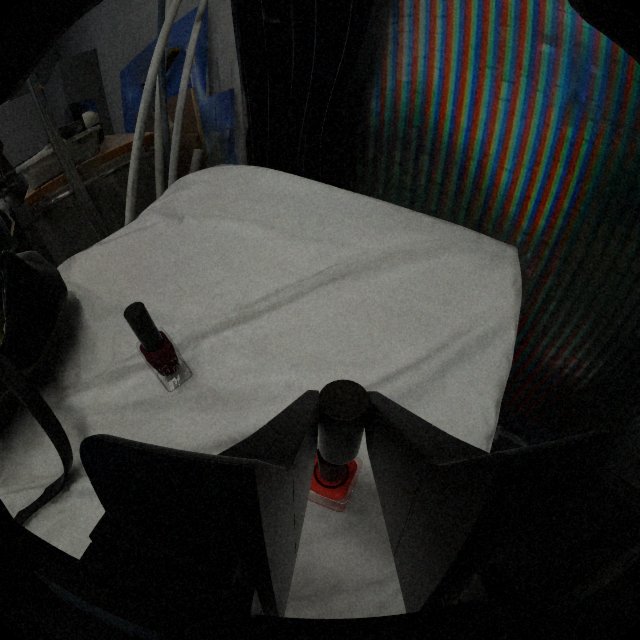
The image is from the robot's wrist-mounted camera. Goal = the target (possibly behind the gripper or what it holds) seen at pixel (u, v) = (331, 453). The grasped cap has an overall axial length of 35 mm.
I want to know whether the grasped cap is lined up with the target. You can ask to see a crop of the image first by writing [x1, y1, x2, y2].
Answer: [280, 370, 390, 480]
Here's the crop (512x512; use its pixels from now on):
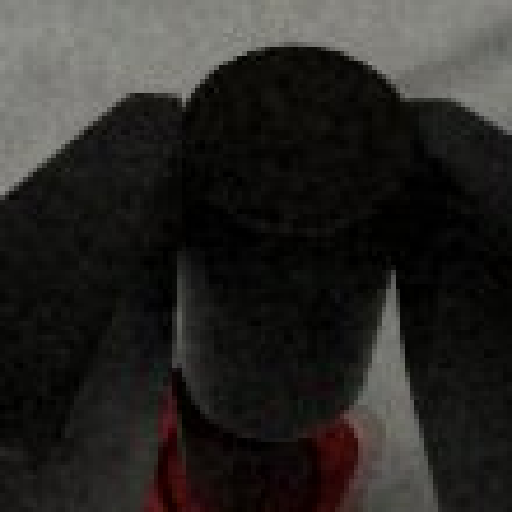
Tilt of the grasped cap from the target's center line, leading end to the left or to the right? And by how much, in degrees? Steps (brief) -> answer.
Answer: Leading end at (275, 356)
30 mm back along its center line: (294, 170)
If it were straight, that would be at (285, 215)
The difference has a component of 7.8 px to the right
At about 14.12 px/mm, that's 7.8 / 14.12 = 0.6 mm
Its upper end leans asin(0.6 / 30) = 1° that way, so its leading end points to the left
Answer: Left, 1°
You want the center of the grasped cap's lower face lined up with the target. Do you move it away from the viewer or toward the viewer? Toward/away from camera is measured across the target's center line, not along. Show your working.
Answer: Leading end at (275, 356), target at (240, 387)
Gap along the axis ≈ 3.6 mm
Pushed straight on, it lands at (274, 369)
Its miss has a component of 19.1 px away from the viewer
Scale that way ≈ 10.18 px/mm
Offset = 19.1 / 10.18 = 1.9 mm
Answer: Toward
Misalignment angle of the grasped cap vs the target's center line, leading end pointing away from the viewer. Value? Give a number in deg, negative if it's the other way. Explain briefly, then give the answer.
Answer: If it were straight, the grasped cap would be seen about 20° from end-on
It's seen about 27° from end-on
Its upper end leans 27 - 20 = 7° away from the viewer, so its leading end points toward the viewer
Answer: -7
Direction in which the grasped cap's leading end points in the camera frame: [0.00, 0.77, 0.63]
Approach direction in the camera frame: [0.03, 0.69, 0.72]
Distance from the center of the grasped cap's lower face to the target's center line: 3.5 mm
